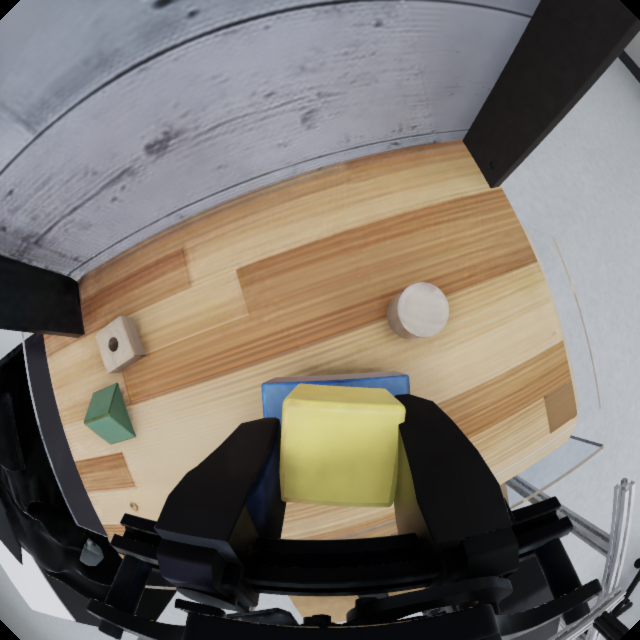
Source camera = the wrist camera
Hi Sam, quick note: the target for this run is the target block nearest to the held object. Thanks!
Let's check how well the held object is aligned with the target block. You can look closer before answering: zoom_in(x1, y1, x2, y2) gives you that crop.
zoom_in(200, 240, 480, 520)
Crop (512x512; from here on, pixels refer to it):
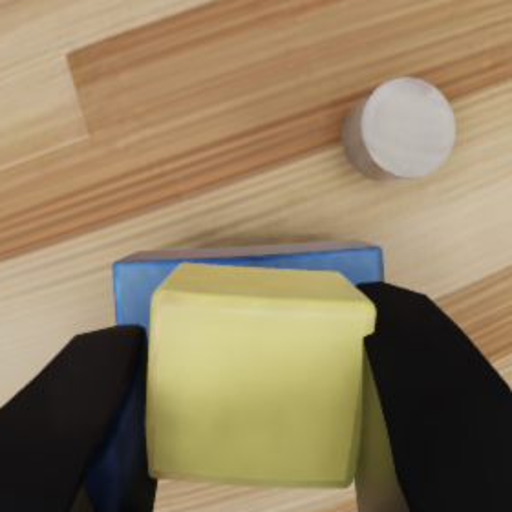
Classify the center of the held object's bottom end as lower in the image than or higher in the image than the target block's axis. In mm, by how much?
Lower, 0.4 mm
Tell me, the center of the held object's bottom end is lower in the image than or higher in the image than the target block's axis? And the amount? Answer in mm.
Lower, 0.4 mm
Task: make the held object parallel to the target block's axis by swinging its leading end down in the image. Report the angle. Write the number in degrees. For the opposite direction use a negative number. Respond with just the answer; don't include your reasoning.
+1
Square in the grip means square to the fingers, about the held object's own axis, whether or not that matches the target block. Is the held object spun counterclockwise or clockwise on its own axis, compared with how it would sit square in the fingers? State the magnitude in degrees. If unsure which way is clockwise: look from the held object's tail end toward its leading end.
Clockwise, 7°
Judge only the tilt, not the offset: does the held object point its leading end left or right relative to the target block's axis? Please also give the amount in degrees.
Right, 1°
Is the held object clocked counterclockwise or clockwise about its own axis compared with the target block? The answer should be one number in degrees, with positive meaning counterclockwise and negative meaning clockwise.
-7
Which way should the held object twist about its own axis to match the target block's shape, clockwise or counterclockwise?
Counterclockwise
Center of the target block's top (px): [251, 320]
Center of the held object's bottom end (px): [254, 342]
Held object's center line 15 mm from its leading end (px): [255, 367]
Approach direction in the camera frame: [0.04, 0.10, 0.99]
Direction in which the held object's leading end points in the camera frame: [0.05, 0.08, 1.00]
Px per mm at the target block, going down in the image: 4.4
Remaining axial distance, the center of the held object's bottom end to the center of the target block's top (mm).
Unclear when looking along the axis: roughly 15 to 29 mm. A look from the side would help.
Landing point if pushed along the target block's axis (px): [252, 321]
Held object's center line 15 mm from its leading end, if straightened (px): [256, 366]
